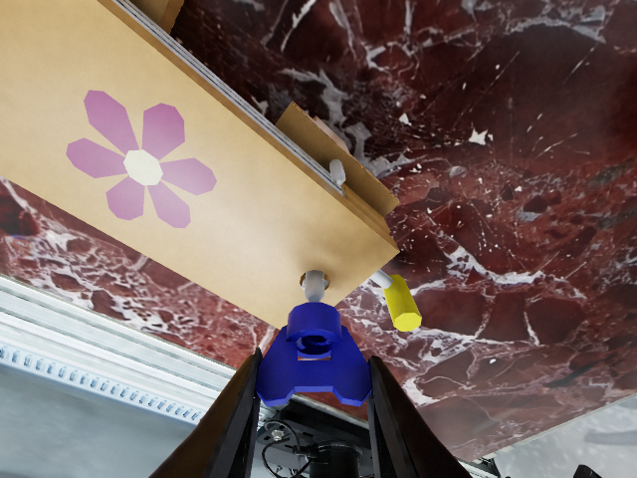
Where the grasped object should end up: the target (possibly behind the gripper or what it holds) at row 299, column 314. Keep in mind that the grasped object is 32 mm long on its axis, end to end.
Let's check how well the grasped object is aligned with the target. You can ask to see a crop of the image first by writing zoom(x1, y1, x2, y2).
zoom(240, 270, 360, 390)
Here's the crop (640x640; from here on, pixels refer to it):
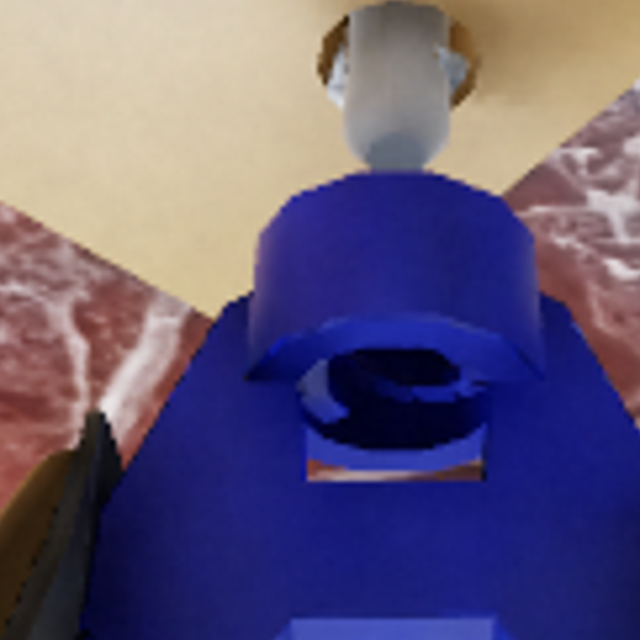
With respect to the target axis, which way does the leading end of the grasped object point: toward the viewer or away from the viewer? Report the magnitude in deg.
toward, 9°
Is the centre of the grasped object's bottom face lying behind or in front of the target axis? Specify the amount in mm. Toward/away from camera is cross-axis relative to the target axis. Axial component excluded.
behind, 1.8 mm
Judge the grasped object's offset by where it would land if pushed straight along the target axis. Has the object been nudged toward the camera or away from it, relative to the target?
Away from it
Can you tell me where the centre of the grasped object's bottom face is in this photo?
[395, 251]
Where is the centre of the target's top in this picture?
[395, 155]
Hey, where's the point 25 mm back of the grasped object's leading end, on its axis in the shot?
[393, 591]
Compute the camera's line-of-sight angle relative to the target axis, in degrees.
43°
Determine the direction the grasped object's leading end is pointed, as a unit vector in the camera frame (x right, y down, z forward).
[-0.01, -0.63, 0.78]
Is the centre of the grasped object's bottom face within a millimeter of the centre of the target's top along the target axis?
no
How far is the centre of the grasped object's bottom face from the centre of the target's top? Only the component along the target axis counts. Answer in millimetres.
8.6 mm
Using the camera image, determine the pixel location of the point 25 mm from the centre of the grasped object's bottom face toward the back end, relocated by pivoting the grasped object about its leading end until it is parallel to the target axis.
[391, 560]
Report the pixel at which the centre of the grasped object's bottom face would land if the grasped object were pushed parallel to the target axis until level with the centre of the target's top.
[396, 172]
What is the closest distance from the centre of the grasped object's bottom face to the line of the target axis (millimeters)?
1.8 mm
